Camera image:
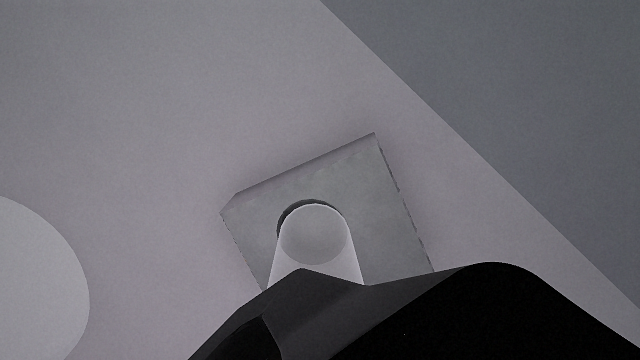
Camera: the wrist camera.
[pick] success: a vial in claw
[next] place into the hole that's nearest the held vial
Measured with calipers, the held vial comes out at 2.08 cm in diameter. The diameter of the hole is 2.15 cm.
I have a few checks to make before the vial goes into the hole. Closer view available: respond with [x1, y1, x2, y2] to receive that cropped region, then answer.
[250, 170, 410, 330]
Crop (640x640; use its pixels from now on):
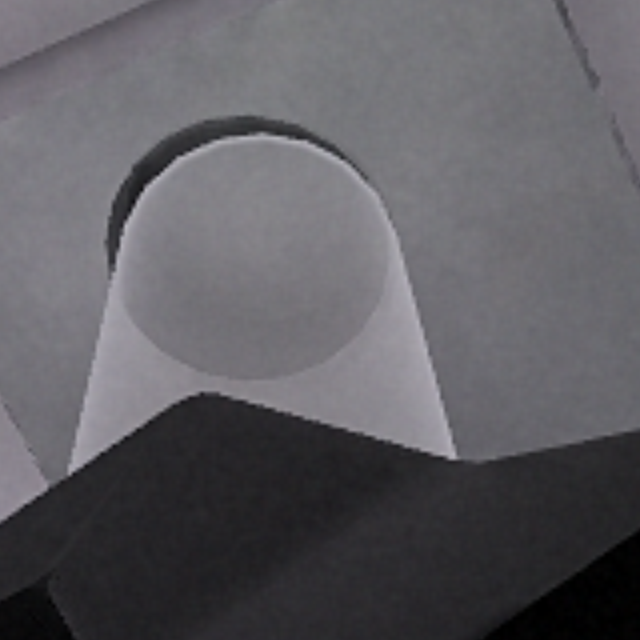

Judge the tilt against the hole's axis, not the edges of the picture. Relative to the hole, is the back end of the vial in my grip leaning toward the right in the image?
Yes

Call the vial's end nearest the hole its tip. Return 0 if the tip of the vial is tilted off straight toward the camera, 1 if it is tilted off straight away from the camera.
1

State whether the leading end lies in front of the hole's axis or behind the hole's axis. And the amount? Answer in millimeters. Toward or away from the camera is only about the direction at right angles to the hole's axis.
0.0 mm

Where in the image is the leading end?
(258, 264)

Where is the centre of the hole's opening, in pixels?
(247, 251)

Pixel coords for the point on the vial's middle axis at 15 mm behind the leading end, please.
(260, 341)

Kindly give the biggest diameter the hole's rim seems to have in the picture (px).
283 px

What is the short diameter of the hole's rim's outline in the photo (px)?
261 px

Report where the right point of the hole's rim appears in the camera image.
(387, 279)

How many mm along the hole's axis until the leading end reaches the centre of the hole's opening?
1.9 mm

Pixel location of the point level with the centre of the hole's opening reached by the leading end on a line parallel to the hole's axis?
(260, 254)

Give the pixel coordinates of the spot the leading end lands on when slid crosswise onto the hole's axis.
(244, 260)

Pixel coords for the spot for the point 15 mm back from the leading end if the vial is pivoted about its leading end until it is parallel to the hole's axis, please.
(241, 353)
